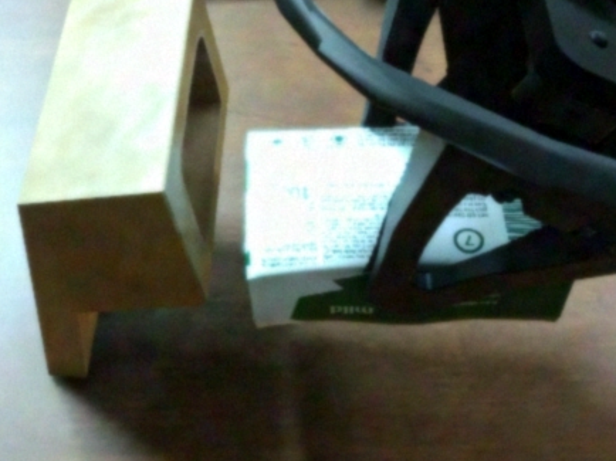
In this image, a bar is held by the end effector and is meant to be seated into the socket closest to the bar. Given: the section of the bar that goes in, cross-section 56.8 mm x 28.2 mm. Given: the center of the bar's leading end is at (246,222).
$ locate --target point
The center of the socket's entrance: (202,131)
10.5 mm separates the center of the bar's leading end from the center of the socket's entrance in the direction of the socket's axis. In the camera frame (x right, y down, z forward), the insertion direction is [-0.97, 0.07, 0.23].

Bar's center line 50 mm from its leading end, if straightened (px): (424,208)
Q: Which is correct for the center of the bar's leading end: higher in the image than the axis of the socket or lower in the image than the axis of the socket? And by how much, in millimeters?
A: Lower, 27.0 mm
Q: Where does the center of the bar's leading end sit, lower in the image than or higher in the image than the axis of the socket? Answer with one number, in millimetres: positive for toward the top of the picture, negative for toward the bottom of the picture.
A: -27.0
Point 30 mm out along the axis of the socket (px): (306,121)
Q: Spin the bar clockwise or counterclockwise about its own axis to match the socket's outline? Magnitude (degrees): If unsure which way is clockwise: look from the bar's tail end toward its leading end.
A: Counterclockwise, 0.6°
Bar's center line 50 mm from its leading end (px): (423,218)
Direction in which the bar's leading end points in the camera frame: [-1.00, 0.02, 0.08]
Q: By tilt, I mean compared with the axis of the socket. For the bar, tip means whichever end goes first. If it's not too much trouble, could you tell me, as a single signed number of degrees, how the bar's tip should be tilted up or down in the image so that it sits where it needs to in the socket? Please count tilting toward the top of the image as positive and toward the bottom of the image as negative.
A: -3.6°
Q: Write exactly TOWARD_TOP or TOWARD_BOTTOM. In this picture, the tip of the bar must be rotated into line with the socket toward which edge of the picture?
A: TOWARD_BOTTOM
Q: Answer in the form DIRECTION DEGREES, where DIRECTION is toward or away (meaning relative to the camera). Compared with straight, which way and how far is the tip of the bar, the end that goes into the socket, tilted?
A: toward 8.6
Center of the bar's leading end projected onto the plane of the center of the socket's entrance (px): (211,225)
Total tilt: 9.3°
